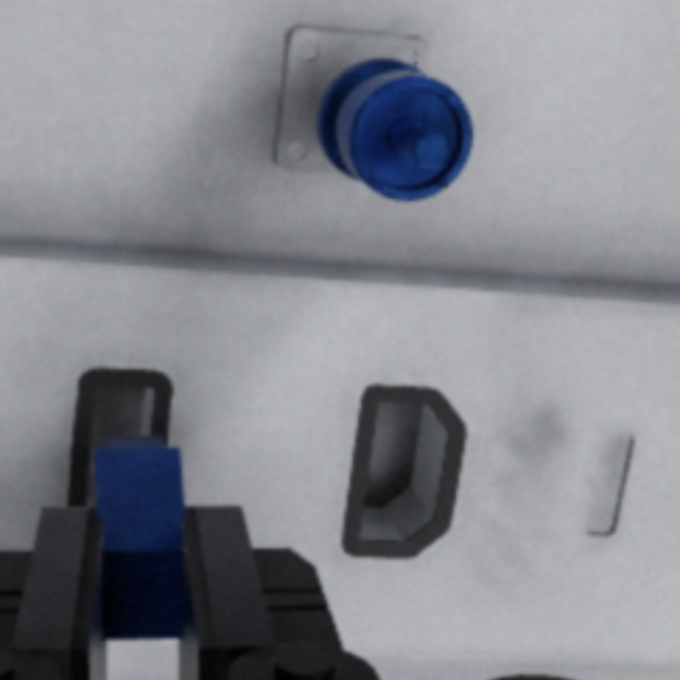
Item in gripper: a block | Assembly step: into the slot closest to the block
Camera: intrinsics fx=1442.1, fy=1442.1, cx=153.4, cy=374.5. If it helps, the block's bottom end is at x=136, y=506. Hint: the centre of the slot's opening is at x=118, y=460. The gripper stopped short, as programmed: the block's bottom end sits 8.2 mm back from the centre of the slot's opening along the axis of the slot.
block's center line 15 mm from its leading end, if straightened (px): x=149, y=558
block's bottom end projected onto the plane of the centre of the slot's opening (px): x=130, y=481
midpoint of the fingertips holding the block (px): x=142, y=615
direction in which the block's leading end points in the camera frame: [-0.04, -0.25, 0.97]

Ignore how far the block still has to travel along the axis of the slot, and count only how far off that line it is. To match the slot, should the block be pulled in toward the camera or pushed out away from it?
Pulled in

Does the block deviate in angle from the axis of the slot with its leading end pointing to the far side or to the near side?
far side

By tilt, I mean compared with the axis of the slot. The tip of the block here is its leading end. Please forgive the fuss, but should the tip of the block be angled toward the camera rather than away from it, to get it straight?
Yes
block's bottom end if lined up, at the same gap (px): x=124, y=485
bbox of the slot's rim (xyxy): [82, 384, 156, 534]

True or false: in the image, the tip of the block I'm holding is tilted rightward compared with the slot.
True

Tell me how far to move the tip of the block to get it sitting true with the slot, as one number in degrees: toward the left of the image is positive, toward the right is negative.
3°

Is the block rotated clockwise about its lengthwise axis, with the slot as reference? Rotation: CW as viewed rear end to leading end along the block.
no
